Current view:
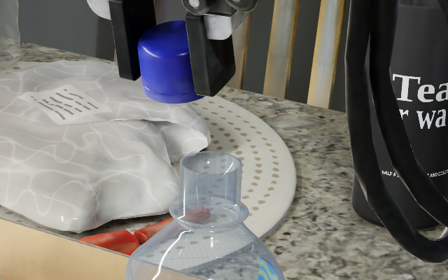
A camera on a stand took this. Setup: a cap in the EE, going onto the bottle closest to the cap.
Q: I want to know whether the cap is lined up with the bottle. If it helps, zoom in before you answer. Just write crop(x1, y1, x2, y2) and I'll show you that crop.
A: crop(20, 0, 280, 260)
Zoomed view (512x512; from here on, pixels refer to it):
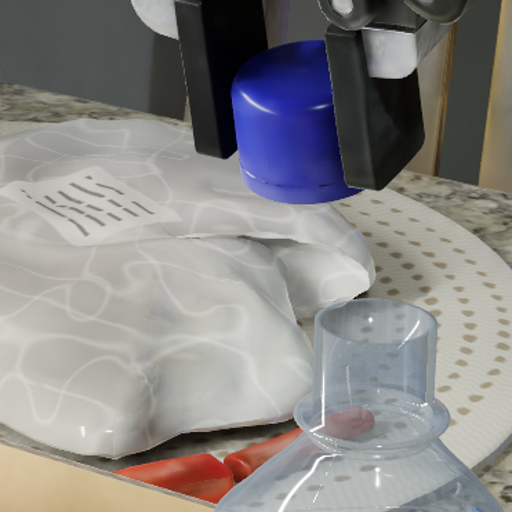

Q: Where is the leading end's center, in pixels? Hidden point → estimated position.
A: (316, 166)

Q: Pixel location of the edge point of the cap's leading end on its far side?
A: (316, 128)

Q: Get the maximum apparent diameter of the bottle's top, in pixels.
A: 122 px

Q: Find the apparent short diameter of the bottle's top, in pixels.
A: 47 px

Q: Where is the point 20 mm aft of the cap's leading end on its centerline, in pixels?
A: (305, 79)

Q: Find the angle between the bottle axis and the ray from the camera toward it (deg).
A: 67°

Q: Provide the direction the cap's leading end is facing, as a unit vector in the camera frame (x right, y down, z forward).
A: [0.10, 0.84, 0.53]

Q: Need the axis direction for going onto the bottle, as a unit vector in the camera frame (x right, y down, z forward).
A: [-0.04, 0.93, 0.37]

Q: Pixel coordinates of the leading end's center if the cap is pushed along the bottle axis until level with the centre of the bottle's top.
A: (311, 313)

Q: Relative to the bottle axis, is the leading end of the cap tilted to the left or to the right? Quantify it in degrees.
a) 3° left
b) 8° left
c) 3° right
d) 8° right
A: d

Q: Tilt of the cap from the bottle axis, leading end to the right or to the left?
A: right

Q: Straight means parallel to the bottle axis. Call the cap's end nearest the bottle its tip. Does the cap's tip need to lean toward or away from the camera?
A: It needs to lean toward the camera.

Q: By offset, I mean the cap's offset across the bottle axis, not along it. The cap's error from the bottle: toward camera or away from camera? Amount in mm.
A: Away from camera, 3.3 mm.

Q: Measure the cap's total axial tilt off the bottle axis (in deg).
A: 13°
